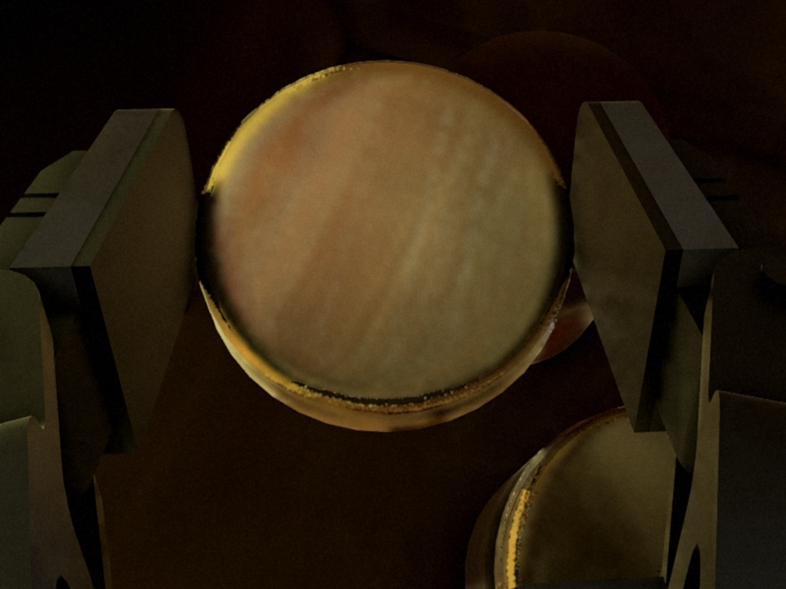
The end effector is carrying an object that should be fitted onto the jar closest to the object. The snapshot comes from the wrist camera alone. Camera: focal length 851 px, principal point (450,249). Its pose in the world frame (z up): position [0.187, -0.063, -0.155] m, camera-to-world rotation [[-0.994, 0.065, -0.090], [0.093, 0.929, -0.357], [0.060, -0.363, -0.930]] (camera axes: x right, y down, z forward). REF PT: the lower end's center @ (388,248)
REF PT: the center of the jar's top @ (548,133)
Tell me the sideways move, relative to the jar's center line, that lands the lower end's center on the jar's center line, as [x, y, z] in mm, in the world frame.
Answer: [-29.8, -26.9, 0.0]

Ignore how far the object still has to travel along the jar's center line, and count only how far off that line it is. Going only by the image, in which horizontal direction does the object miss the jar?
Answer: Leftward

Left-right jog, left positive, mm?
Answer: -20.9 mm

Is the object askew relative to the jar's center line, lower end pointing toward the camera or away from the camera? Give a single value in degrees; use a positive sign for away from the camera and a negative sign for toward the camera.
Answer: 1

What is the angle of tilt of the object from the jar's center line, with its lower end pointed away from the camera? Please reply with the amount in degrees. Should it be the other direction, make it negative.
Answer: 1

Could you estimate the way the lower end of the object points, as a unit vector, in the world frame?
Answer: [-0.01, -0.02, -1.00]

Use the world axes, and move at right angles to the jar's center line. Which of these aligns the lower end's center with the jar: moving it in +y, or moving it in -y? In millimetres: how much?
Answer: 26.9 mm -y

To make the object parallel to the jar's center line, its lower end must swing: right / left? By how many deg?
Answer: 0°

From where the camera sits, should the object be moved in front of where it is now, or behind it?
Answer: behind

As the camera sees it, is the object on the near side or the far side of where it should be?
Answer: the near side

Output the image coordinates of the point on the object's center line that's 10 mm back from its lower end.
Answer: (386,222)

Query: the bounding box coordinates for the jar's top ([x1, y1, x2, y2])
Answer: [426, 31, 669, 247]

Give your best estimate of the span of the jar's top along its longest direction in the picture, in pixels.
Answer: 249

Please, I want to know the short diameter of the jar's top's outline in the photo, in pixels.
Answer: 215

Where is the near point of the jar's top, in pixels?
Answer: (528,246)

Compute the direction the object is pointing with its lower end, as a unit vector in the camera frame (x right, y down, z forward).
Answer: [-0.05, 0.34, 0.94]

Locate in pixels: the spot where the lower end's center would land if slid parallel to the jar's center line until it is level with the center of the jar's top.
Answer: (389,290)
